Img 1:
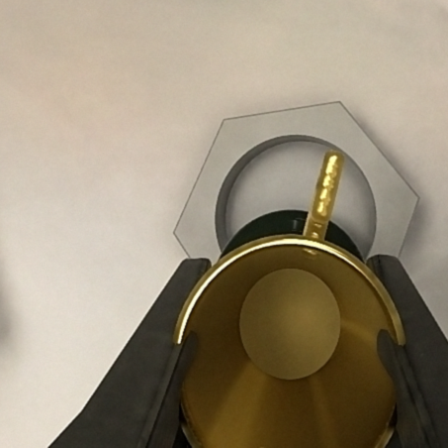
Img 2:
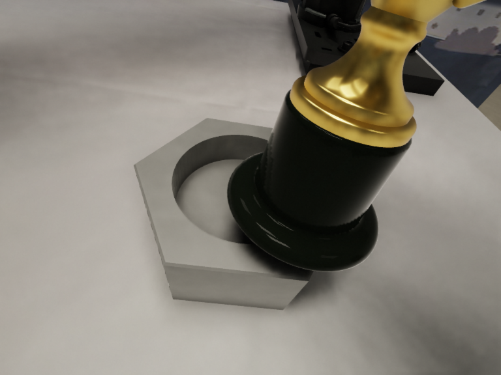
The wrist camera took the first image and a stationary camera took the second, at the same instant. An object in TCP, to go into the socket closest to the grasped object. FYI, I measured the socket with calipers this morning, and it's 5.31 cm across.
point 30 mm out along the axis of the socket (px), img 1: (281, 213)
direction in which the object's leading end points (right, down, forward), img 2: [-0.21, 0.71, 0.67]
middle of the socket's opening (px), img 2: (246, 179)
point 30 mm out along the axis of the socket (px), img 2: (260, 108)
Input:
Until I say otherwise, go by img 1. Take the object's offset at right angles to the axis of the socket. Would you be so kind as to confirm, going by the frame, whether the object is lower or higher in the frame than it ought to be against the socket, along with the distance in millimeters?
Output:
Lower, 22.5 mm
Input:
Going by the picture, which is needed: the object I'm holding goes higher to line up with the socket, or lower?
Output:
higher
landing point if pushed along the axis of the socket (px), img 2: (294, 215)
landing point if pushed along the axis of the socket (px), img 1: (294, 289)
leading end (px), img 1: (290, 292)
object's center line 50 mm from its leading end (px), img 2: (396, 18)
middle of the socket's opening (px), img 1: (294, 215)
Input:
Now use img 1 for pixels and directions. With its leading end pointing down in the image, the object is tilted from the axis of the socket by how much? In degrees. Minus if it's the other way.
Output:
1
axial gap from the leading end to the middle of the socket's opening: 8.2 mm
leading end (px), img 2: (302, 201)
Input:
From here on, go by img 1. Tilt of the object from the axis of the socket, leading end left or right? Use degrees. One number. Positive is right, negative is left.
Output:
-7
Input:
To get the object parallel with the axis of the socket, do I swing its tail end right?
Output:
no
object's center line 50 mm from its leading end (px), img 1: (290, 314)
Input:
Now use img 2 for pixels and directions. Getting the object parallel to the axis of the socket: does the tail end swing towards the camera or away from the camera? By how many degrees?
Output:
towards, 7 degrees
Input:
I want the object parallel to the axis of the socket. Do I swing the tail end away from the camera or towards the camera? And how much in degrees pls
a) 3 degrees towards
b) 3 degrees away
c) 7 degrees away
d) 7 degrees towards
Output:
d
